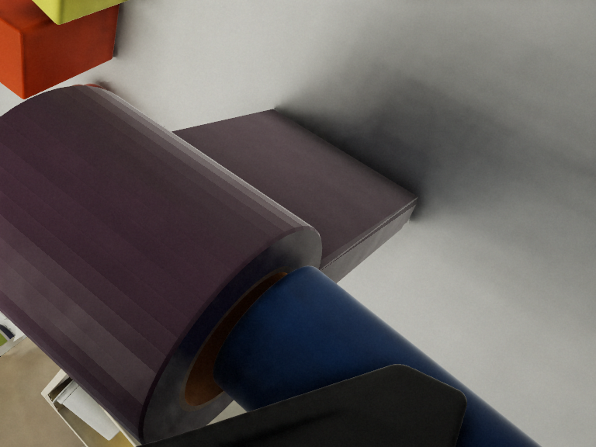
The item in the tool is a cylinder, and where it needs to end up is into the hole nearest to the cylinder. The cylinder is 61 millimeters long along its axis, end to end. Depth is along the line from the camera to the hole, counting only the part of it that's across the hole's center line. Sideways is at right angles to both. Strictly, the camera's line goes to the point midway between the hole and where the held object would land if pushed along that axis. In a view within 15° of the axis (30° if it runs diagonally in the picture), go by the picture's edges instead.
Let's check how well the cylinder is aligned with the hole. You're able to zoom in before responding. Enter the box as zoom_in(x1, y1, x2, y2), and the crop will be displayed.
zoom_in(10, 107, 350, 447)
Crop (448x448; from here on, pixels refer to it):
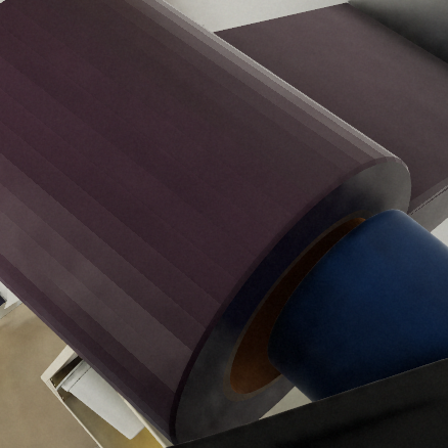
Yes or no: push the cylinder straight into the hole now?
No. Tilt the cylinder's tail end 4° up in the image, pivoting on its leading end. Move the cylinder 5.2 mm down in the image and 1.6 mm closer to the camera. Then slide it straight in.
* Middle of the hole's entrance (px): [306, 307]
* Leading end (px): [336, 284]
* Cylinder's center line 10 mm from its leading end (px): [386, 328]
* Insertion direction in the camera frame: [-0.78, -0.53, 0.34]
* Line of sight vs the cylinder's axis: 73°
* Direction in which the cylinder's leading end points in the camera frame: [-0.74, -0.58, 0.35]
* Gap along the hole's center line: 1.1 mm
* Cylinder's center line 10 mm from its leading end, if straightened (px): [389, 325]
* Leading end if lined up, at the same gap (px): [312, 311]
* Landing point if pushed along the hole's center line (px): [331, 280]
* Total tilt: 4°
